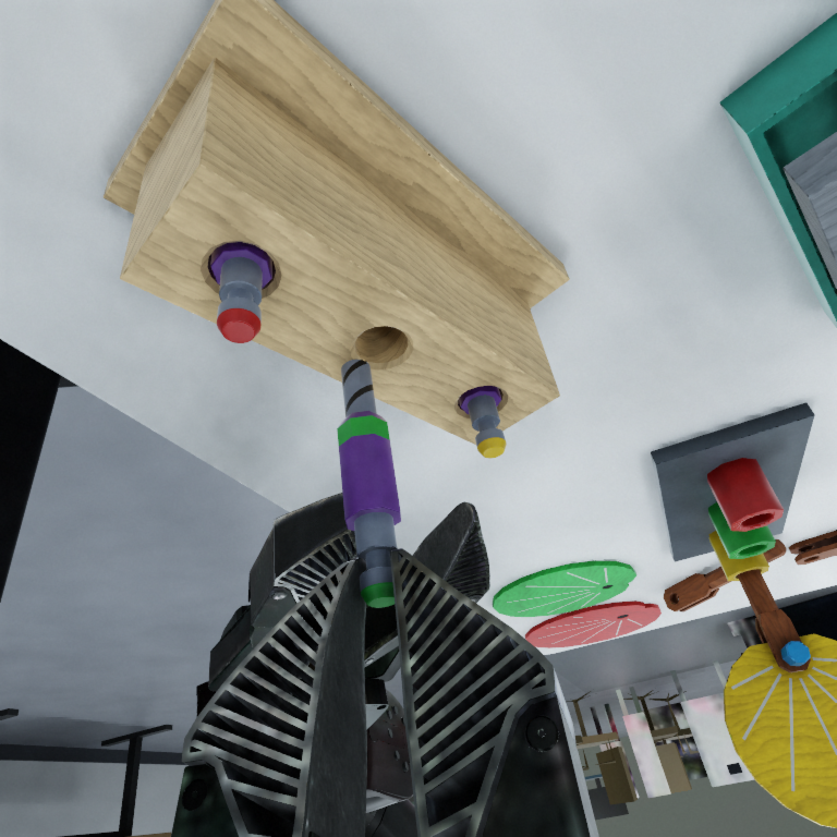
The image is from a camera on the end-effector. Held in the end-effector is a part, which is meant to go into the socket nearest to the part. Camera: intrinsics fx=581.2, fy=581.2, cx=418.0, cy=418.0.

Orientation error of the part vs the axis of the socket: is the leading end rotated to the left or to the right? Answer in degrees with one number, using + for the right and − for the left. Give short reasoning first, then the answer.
Leading end at (354, 361)
50 mm back along its center line: (372, 507)
If it were straight, that would be at (369, 507)
The difference has a component of 2.7 px to the right
At about 3.88 px/mm, that's 2.7 / 3.88 = 0.7 mm
Its tail end leans asin(0.7 / 50) = 1° that way, so its leading end points to the left
So: -1
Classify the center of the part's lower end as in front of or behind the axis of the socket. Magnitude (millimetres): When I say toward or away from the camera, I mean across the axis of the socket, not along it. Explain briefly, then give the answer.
Leading end at (354, 361), socket at (382, 348)
Gap along the axis ≈ 1.5 mm
Pushed straight in, it lands at (354, 358)
Its miss has a component of 6.3 px away from the viewer
Scale that way ≈ 2.18 px/mm
Offset = 6.3 / 2.18 = 2.9 mm
So: 2.9 mm behind
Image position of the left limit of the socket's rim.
(351, 352)
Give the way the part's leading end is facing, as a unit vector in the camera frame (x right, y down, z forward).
[-0.15, -0.81, 0.57]
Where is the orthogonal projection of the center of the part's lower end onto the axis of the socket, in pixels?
(382, 352)
